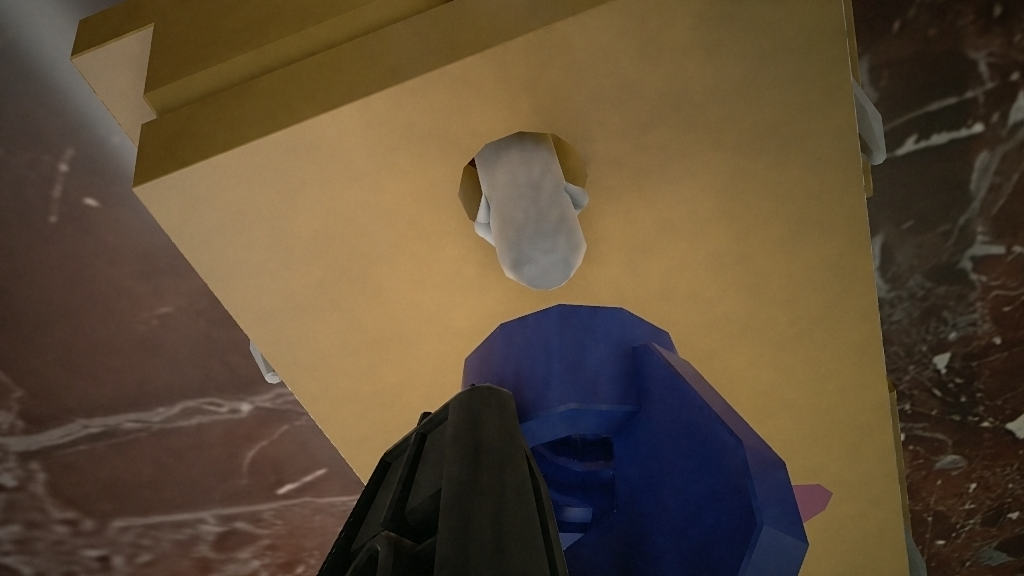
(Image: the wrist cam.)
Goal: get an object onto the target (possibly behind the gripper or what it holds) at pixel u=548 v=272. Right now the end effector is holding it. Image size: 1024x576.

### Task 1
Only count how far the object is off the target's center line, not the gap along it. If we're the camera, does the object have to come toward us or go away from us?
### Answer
toward us
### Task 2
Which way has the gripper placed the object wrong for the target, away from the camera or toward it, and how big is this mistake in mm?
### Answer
Away from the camera, 3 mm.
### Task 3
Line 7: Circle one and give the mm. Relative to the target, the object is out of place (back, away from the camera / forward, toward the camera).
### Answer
Back, away from the camera, 3 mm
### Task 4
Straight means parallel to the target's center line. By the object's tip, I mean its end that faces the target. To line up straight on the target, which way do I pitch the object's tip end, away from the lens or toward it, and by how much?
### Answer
Toward the lens, 2°
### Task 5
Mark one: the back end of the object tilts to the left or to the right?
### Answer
left
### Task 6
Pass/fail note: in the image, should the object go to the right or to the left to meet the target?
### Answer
To the right
